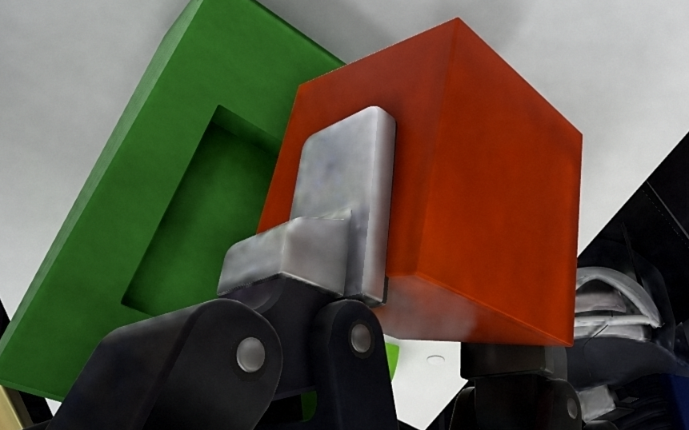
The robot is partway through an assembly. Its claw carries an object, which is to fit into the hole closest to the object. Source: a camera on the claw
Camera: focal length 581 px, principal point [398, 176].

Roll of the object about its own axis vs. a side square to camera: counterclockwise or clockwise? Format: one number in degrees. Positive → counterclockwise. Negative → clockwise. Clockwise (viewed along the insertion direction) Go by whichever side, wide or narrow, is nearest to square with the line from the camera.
-29.1
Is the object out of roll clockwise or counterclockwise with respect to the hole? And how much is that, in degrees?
Counterclockwise, 6.4°
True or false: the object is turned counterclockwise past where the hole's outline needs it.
True
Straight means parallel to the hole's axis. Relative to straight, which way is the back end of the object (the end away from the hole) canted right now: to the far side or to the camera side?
Far side
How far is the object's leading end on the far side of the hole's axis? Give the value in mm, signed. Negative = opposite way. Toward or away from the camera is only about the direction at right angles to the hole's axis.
17.3
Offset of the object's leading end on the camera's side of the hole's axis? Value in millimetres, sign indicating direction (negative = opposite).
-17.3
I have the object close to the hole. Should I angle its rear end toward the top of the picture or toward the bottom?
Top
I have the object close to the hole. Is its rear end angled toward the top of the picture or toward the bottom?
Bottom
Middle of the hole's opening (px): [269, 241]
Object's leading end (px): [350, 216]
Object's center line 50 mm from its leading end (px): [516, 186]
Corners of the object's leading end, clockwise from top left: [298, 84], [427, 168], [398, 339], [240, 285]
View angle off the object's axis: 42.4°
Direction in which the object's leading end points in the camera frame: [-0.72, 0.17, 0.67]
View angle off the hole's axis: 27.7°
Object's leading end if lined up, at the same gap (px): [293, 233]
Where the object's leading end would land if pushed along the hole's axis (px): [324, 224]
